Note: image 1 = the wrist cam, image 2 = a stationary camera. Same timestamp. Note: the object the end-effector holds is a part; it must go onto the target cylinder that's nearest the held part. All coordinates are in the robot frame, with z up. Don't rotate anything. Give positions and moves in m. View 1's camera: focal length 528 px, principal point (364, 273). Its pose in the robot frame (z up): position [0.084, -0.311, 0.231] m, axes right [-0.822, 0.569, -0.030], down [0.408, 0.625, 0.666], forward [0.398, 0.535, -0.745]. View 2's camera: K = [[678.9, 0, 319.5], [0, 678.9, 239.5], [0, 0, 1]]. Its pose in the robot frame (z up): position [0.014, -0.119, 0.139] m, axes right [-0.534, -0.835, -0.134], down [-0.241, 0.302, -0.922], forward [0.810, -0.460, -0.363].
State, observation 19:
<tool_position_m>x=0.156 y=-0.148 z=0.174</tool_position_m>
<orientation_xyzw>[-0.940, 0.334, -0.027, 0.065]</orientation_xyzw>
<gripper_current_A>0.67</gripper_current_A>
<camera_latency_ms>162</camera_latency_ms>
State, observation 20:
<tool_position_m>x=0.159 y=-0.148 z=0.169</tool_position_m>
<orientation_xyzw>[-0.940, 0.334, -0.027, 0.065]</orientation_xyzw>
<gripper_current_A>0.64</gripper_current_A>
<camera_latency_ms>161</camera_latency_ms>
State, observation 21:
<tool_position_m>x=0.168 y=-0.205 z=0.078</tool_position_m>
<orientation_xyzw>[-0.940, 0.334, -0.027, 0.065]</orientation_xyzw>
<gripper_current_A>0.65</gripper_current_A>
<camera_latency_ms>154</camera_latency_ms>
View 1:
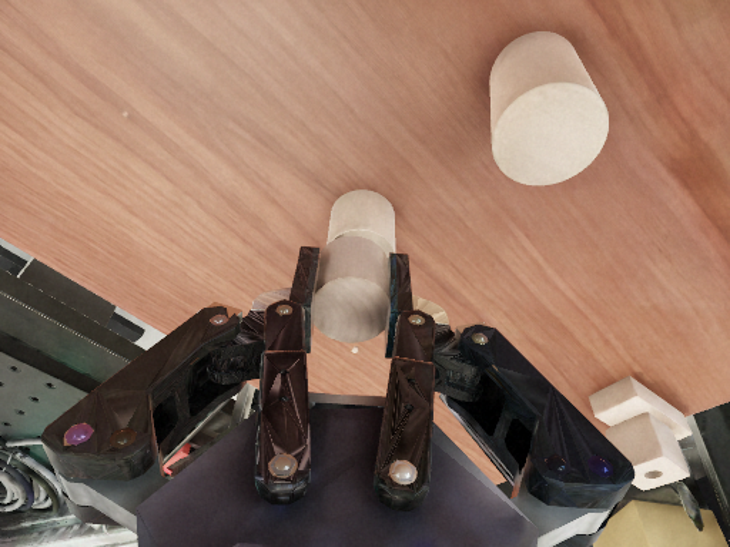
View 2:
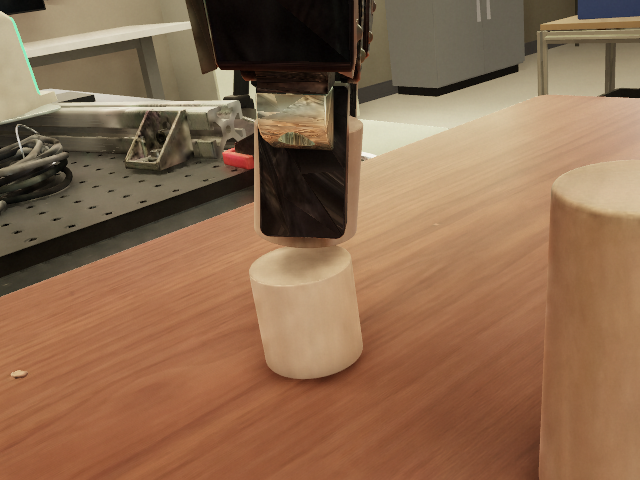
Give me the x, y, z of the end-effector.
x=0.168 y=-0.205 z=0.078
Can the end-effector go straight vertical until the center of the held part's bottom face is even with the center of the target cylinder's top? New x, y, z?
x=0.168 y=-0.205 z=0.069
